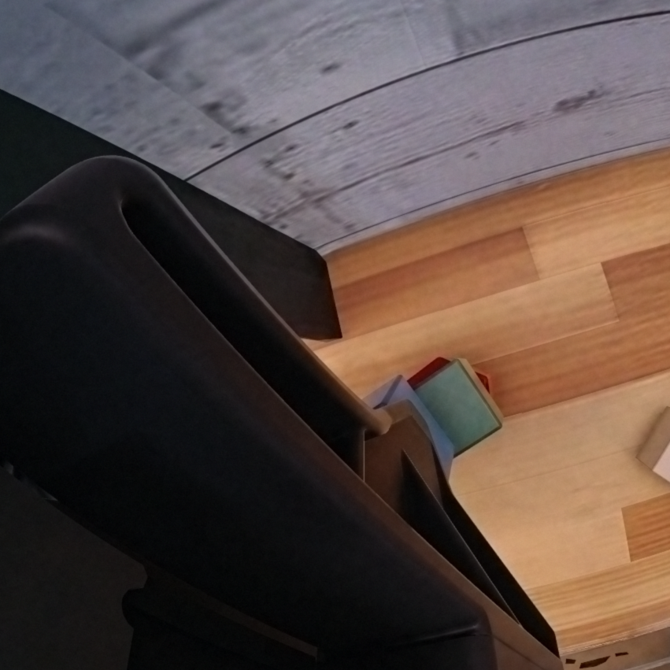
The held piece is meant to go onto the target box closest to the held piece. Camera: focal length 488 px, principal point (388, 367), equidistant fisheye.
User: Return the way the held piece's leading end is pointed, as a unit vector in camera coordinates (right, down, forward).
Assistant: [0.19, -0.27, 0.94]
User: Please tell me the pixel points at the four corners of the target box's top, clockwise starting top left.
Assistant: (388, 403), (457, 356), (504, 427), (433, 472)
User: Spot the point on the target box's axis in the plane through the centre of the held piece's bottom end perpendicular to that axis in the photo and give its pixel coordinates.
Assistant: (439, 419)
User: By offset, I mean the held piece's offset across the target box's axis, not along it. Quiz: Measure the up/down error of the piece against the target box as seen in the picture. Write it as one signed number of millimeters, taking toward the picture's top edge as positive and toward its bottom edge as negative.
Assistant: -4.7 mm
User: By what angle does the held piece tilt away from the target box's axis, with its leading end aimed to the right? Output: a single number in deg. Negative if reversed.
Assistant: -3
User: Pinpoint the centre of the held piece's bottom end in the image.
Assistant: (393, 432)
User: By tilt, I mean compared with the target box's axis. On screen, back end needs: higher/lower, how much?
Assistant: Higher, 15°
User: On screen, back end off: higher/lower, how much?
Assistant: Lower, 15°
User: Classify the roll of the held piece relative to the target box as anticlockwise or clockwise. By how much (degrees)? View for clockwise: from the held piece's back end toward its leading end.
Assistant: Clockwise, 1°
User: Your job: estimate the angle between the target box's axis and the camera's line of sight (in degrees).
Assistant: 10°
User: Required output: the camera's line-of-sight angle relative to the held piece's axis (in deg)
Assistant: 26°
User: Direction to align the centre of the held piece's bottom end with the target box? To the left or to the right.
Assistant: Right
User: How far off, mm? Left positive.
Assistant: 15.1 mm
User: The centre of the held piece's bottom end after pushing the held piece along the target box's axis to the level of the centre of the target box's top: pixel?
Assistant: (402, 427)
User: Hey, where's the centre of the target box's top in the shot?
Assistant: (445, 415)
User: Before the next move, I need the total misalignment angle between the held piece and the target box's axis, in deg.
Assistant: 15°
